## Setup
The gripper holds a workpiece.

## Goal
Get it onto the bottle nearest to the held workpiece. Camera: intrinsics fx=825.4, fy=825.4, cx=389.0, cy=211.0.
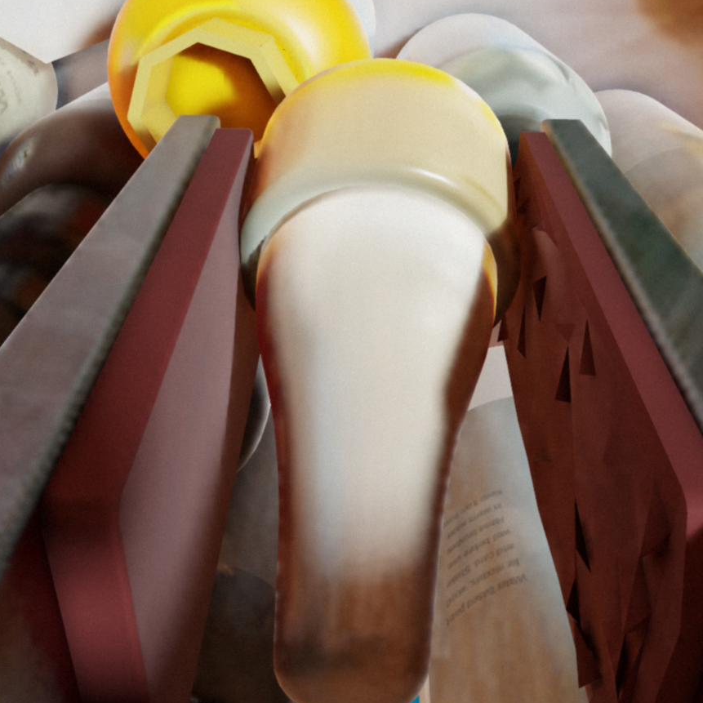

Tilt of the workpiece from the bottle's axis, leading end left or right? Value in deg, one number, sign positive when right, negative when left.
+2
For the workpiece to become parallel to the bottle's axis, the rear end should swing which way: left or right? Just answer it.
Right
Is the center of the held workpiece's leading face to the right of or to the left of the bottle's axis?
Right
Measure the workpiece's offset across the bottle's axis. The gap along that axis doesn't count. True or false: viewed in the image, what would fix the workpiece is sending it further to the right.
False
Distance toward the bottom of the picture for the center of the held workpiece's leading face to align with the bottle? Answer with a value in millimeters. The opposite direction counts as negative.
-1.9
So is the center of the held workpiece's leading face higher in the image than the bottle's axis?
No
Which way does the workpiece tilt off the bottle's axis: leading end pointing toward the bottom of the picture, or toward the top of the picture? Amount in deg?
Up, 19°
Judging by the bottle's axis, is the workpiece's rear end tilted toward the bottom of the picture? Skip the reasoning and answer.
Yes
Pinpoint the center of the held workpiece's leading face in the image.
(384, 168)
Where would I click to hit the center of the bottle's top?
(208, 110)
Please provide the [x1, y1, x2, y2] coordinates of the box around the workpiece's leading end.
[261, 56, 509, 261]
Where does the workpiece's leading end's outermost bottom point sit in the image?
(386, 261)
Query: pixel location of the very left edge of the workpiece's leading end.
(261, 166)
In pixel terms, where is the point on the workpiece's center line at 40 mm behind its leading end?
(357, 598)
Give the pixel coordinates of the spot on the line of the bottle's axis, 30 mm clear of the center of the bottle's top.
(125, 195)
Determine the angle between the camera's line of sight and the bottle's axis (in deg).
17°
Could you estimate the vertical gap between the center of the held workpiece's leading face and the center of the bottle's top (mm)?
16.0 mm
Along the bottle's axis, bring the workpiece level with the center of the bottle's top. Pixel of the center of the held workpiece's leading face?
(385, 128)
